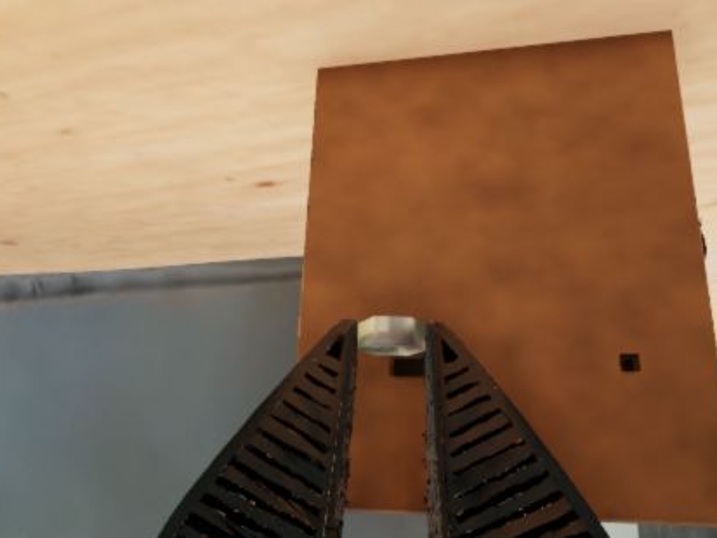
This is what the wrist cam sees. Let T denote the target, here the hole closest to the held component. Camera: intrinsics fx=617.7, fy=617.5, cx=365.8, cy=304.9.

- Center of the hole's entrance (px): (416, 364)
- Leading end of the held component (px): (390, 343)
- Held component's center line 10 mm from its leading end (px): (392, 331)
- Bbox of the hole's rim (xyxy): [389, 352, 444, 376]
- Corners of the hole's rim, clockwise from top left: (389, 352), (444, 352), (444, 375), (389, 376)
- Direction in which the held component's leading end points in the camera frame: [0.02, 0.28, 0.96]
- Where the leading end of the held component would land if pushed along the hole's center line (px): (413, 377)
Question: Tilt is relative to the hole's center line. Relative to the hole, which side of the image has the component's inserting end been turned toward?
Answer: Left
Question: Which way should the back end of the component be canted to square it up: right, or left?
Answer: It should be canted left.
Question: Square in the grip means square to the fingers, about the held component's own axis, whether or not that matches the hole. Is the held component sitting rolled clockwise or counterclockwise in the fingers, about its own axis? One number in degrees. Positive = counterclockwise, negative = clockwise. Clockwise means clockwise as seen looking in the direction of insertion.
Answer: 1
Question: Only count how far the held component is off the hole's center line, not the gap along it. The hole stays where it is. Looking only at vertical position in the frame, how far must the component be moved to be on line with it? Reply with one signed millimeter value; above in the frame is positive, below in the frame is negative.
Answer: +3.5 mm
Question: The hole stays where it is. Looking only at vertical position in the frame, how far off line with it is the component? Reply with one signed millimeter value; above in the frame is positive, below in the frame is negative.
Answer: -3.5 mm
